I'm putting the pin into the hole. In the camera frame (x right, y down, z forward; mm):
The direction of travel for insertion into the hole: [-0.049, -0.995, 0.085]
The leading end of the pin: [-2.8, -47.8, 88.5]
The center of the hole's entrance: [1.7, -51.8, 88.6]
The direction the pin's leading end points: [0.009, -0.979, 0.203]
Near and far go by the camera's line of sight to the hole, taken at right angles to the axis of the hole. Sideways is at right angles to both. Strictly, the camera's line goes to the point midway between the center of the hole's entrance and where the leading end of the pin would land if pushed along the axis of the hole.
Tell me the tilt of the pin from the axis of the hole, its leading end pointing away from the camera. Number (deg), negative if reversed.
7
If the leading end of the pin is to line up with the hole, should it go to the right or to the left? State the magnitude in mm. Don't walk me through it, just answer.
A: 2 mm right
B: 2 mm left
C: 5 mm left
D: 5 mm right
D
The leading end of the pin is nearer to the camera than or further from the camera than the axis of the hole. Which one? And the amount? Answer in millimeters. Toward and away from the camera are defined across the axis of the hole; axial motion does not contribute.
0 mm
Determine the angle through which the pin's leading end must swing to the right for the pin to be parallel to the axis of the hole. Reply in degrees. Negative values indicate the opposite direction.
-3
